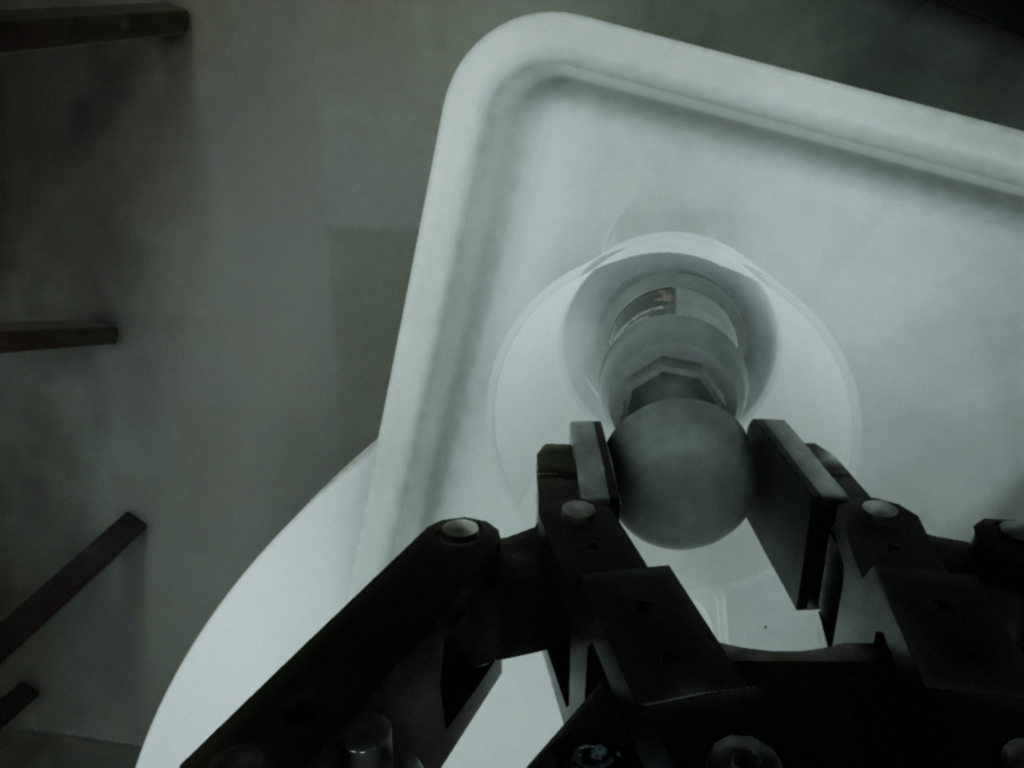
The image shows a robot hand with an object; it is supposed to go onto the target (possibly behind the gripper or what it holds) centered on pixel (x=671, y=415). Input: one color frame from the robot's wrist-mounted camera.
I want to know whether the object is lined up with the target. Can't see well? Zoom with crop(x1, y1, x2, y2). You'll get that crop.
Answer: crop(550, 310, 810, 570)
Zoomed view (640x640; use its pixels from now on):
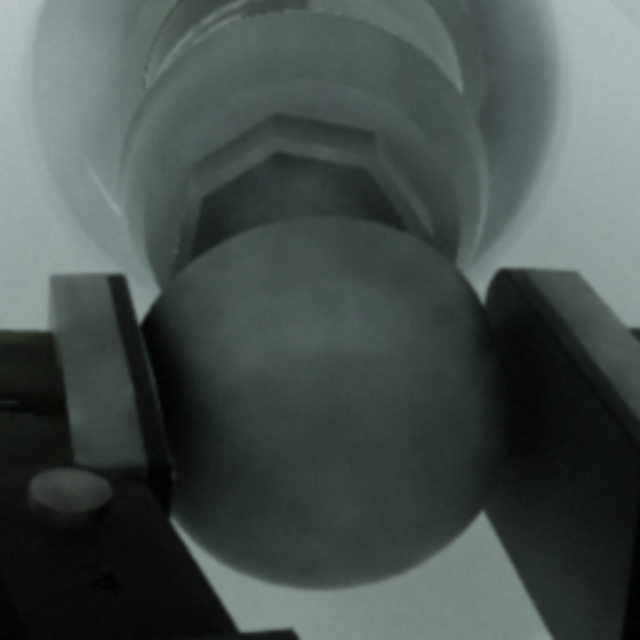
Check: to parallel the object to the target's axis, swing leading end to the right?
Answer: Yes
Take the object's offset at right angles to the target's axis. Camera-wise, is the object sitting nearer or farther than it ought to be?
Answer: farther
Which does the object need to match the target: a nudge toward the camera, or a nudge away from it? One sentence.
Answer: It needs a nudge toward the camera.
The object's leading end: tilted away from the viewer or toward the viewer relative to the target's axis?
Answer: Toward
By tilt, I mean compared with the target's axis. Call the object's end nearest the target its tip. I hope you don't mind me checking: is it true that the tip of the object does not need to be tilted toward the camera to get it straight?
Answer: Yes
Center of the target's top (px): [299, 260]
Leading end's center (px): [309, 382]
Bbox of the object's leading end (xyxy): [126, 217, 496, 534]
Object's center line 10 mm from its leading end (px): [332, 447]
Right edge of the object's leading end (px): [496, 369]
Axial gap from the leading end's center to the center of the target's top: 25.4 mm
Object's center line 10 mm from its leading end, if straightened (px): [310, 432]
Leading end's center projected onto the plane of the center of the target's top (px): [309, 277]
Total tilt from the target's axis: 13°
